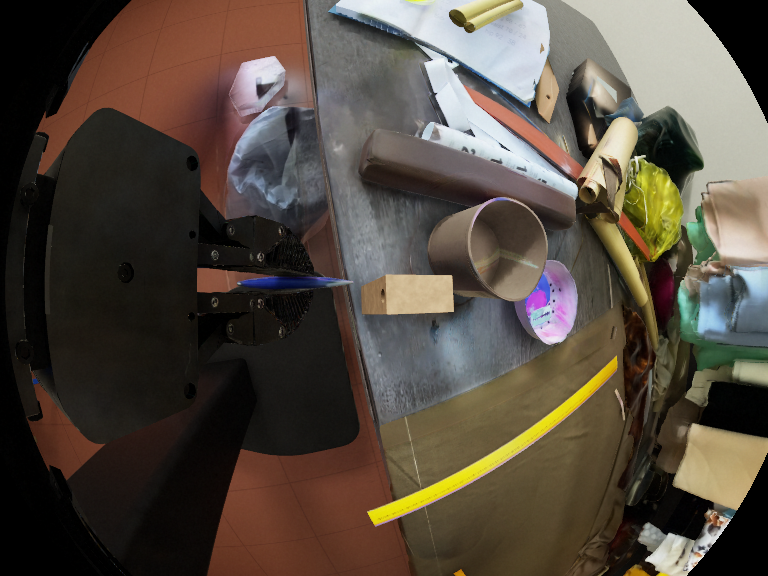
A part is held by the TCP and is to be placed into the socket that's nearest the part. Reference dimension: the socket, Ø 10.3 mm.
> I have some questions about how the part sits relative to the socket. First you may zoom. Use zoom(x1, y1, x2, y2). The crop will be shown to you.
zoom(290, 220, 410, 340)
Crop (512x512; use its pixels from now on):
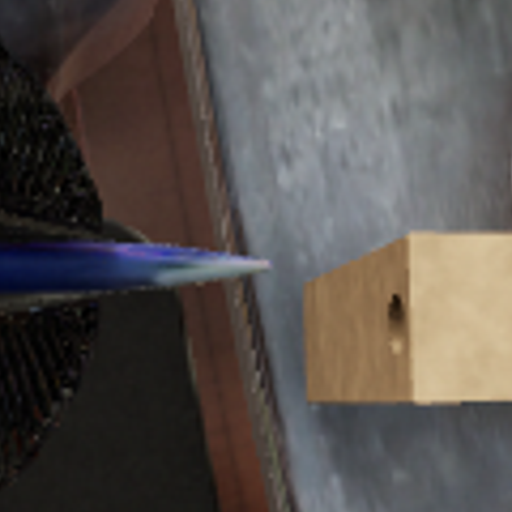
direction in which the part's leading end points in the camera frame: [0.98, -0.01, 0.19]
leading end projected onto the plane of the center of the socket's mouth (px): (393,265)
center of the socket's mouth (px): (396,323)
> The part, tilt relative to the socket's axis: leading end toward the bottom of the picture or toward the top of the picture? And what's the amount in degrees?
0°
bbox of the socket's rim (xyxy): [388, 292, 404, 353]
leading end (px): (271,265)
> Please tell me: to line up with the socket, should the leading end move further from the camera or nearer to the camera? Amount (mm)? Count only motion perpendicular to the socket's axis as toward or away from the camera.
Hard to tell from this view: somewhere between 11.0 mm nearer and 0.0 mm. A closer look or another angle would help.
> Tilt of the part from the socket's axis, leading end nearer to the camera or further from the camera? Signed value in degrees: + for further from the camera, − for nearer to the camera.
-5
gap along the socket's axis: 21.3 mm
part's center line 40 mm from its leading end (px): (34,267)
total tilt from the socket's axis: 5°
